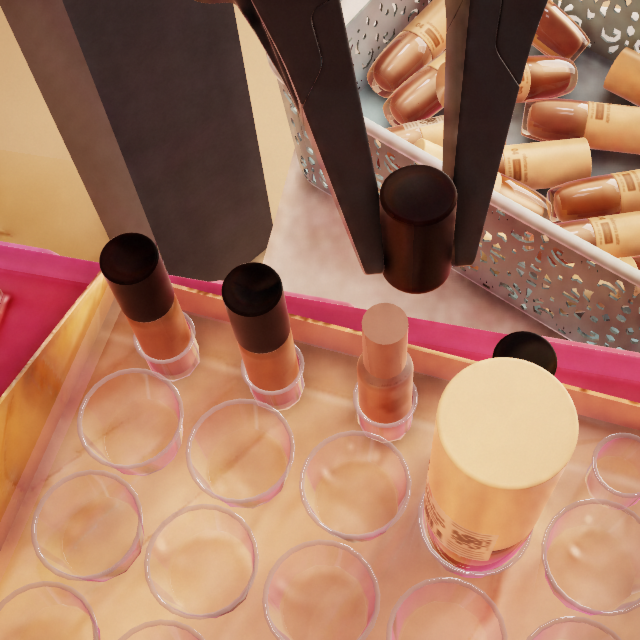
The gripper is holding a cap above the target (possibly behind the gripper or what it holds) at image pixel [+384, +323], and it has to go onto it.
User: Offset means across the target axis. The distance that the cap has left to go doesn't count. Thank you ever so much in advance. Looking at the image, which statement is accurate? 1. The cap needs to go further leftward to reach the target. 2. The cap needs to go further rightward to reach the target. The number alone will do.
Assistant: 1

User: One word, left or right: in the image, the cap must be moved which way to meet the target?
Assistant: left

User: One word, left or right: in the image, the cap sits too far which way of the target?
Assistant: right

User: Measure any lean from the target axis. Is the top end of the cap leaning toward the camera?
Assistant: No
